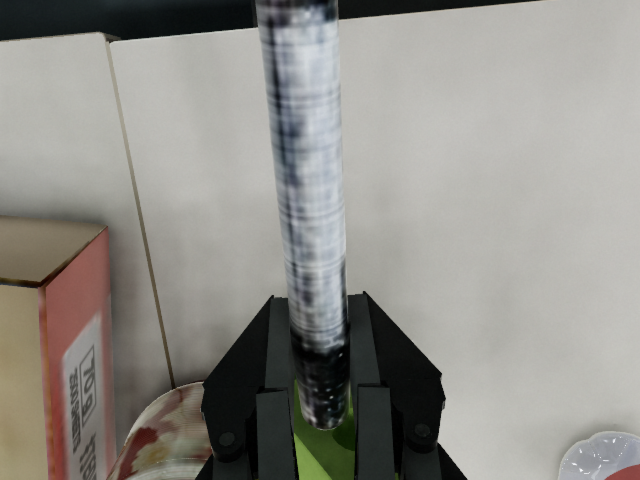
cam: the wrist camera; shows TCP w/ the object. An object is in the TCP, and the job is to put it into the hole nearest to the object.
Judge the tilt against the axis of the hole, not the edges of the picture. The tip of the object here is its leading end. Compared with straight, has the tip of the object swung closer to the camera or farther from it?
farther
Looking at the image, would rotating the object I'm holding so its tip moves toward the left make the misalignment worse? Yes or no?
No
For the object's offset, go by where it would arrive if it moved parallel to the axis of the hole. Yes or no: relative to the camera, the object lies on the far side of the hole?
No
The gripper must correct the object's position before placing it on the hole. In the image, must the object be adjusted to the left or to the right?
To the right
